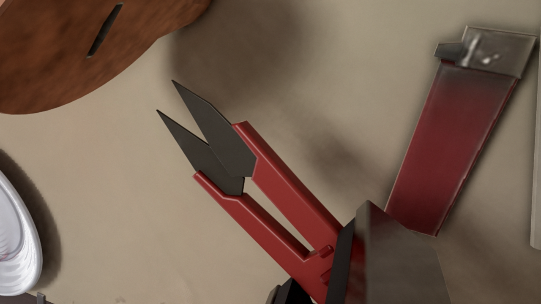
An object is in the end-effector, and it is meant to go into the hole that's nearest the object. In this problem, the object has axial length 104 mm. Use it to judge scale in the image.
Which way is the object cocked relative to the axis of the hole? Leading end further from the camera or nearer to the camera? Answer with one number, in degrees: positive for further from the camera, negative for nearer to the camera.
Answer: 14
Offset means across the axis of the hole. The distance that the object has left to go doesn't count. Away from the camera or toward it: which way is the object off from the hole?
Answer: away
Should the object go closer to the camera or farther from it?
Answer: Closer
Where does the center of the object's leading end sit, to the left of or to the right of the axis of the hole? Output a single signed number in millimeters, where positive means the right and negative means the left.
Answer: 0.2
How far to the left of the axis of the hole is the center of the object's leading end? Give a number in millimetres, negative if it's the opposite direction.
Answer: -0.2
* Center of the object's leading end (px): [164, 95]
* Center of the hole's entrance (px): [103, 31]
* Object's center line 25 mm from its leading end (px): [220, 155]
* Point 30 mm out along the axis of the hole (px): [179, 112]
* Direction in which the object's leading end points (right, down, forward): [-0.69, -0.71, 0.16]
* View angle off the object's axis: 63 degrees
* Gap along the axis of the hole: 22.1 mm
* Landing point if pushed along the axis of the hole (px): [111, 38]
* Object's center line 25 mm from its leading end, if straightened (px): [222, 157]
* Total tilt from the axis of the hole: 14 degrees
